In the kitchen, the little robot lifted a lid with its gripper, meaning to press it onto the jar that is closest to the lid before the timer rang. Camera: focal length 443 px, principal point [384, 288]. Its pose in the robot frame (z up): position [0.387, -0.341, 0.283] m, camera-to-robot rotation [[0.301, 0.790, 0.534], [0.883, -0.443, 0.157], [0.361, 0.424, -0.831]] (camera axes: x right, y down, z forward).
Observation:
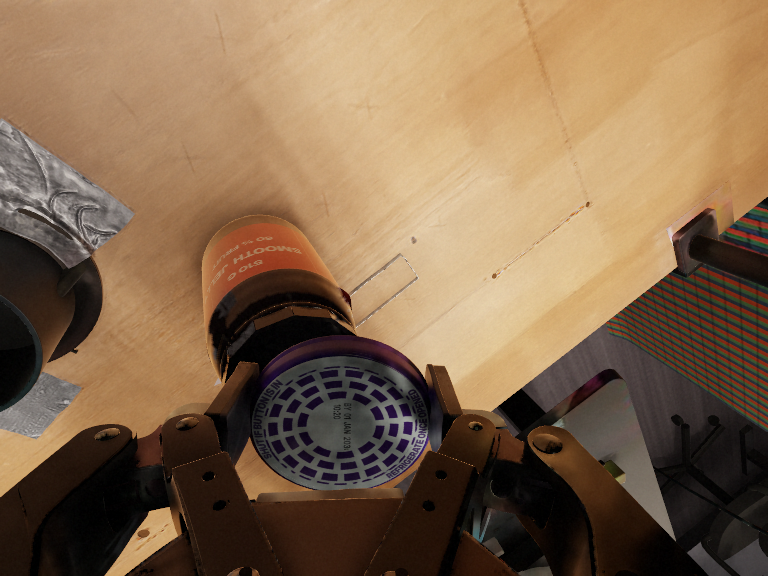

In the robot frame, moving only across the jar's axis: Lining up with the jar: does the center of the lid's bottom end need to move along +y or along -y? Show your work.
Move right ≈ -11.0 mm, along [0.11, 0.99, 0.00]
Move farther from the camera ≈ 0.7 mm, along [0.99, -0.11, 0.00]
y: -11.0 × 0.99 + 0.7 × -0.11 = -11.0 mm
Answer: -y
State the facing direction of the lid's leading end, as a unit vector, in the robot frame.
[0.12, 0.28, -0.95]
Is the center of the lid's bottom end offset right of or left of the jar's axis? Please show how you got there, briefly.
Leading end at [342, 411], jar at [298, 377]
Gap along the axis ≈ 29.6 mm
Pushed straight on, it lands at [322, 365]
Its miss has a component of 26.4 px right
Scale that way ≈ 2.4 px/mm
Offset = 26.4 / 2.4 = 11.0 mm
Answer: right
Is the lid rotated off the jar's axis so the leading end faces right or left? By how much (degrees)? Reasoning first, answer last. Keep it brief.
Leading end at [342, 411]
10 mm back along its center line: [341, 430]
If it were straight, that would be at [350, 429]
The difference has a component of 8.5 px left
At about 2.89 px/mm, that's 8.5 / 2.89 = 2.9 mm
Its rear end leans asin(2.9 / 10) = 17° that way, so its leading end points right
Answer: right, 17 degrees
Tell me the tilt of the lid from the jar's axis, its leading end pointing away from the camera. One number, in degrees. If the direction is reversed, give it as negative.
+5
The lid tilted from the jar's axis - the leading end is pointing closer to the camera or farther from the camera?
farther
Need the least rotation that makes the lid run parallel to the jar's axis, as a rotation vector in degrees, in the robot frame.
[-16, 7, 0]
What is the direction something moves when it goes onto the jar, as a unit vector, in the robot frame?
[0.00, 0.00, -1.00]
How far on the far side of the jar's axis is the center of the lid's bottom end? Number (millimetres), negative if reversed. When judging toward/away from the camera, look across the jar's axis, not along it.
-0.7
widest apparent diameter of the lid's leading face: 181 px
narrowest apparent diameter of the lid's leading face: 141 px
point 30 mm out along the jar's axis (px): [315, 425]
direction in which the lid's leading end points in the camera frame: [-0.06, -0.43, 0.90]
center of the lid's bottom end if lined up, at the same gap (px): [314, 424]
